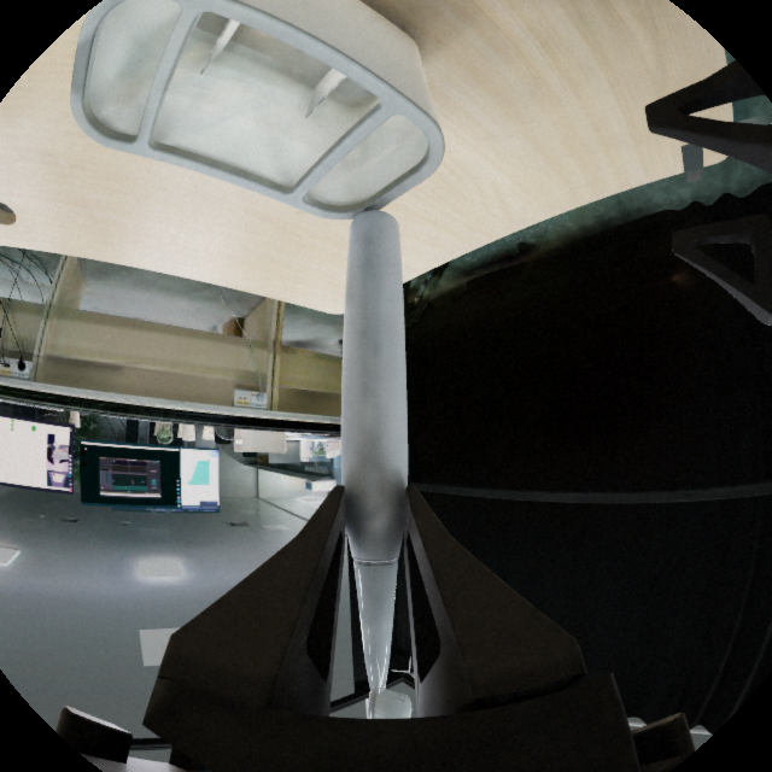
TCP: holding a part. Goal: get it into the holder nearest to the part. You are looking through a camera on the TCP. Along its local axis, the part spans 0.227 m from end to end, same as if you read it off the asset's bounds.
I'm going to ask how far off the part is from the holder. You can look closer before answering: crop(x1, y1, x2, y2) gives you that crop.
crop(180, 40, 570, 430)
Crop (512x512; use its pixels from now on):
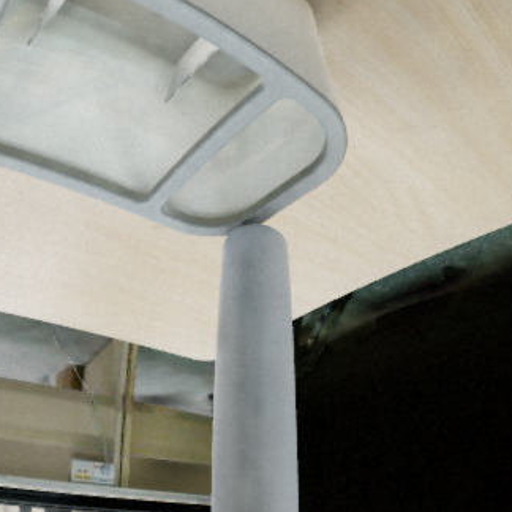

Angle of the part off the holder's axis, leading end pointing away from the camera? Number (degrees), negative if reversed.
7

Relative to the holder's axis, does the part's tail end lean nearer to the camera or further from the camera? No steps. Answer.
Nearer

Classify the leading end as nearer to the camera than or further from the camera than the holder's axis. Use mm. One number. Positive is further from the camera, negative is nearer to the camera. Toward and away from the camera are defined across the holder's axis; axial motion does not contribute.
31

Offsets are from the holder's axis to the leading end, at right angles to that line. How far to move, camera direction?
31 mm toward the camera.

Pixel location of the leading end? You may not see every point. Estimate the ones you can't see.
(255, 245)

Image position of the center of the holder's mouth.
(246, 178)

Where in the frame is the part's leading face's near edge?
(256, 222)

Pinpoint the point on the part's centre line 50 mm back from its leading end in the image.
(254, 357)

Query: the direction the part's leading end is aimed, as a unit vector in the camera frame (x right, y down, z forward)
[-0.01, -0.95, 0.31]

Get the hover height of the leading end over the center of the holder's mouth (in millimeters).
5 mm

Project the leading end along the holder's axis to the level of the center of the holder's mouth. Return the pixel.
(255, 235)
